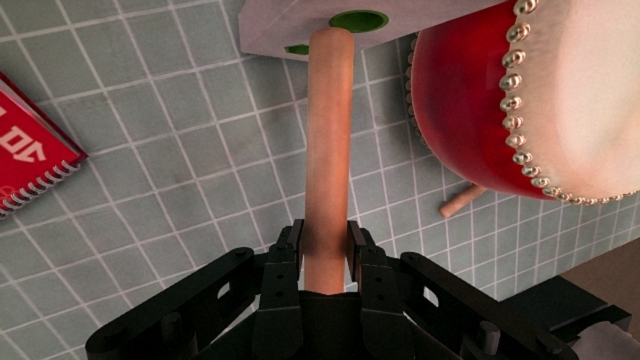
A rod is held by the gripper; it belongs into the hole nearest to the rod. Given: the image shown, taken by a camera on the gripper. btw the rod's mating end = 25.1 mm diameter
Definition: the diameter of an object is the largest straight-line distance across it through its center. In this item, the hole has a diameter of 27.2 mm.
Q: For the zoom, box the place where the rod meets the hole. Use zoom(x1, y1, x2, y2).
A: zoom(230, 0, 460, 230)
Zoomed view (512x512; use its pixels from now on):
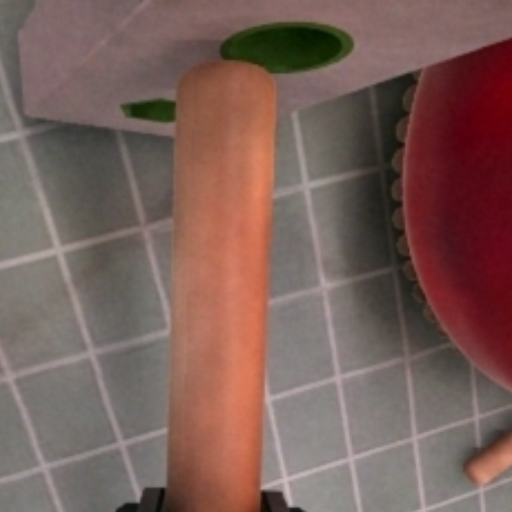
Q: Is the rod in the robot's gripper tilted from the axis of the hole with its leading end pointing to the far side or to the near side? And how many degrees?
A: Far side, 3.9°
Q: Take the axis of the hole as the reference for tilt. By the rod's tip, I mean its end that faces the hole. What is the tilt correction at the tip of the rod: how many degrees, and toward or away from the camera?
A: 3.9° toward the camera
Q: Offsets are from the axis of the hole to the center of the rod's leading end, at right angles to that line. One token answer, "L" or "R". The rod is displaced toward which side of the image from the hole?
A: L
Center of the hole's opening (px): (285, 50)
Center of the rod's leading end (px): (226, 77)
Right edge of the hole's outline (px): (341, 49)
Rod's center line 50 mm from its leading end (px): (219, 284)
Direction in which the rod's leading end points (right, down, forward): [0.02, -0.98, -0.21]
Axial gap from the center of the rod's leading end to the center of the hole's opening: 6.2 mm
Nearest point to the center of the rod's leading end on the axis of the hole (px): (284, 79)
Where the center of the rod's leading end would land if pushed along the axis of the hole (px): (226, 48)
